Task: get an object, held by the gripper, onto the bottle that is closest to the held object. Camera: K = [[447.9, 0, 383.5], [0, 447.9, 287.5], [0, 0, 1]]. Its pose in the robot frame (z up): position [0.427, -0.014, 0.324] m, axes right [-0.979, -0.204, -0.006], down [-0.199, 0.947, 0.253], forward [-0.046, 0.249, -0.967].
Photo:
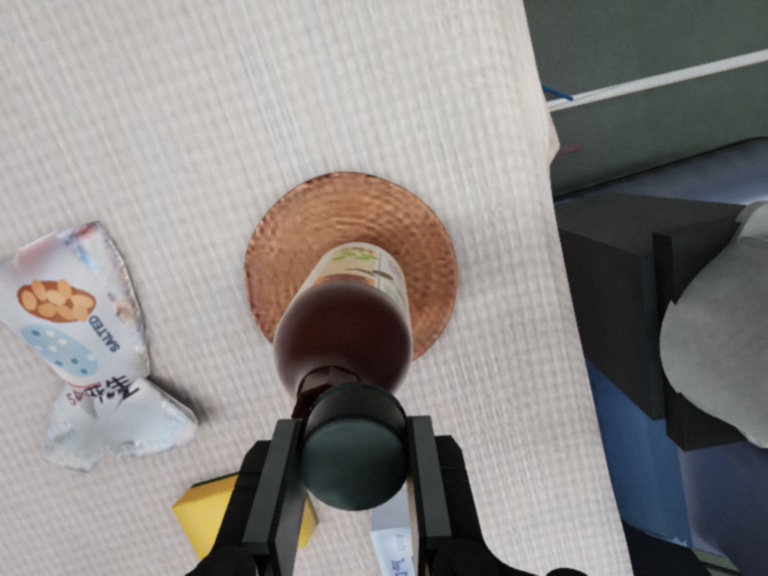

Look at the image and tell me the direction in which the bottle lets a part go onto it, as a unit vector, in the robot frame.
[0.00, 0.00, -1.00]

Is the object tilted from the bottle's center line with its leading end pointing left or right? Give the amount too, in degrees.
1° left

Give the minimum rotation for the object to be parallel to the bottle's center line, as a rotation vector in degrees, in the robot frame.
[1, 1, 0]

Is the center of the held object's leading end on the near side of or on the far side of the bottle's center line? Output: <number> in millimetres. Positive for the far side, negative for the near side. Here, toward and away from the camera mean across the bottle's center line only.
-6.7

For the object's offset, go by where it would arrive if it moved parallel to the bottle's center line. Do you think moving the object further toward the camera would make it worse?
Yes

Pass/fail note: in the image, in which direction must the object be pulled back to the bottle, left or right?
Left

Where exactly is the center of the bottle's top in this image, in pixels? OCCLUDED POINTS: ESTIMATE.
(327, 416)

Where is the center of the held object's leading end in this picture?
(357, 427)

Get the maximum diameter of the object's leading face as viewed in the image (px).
102

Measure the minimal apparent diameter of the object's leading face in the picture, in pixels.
89

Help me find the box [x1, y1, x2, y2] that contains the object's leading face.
[306, 381, 407, 470]

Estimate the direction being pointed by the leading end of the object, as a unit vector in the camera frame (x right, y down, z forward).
[-0.01, -0.27, 0.96]

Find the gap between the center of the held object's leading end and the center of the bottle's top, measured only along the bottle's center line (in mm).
14.3

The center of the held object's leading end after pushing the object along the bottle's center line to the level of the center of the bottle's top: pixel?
(359, 403)

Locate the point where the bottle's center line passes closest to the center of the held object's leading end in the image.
(321, 442)
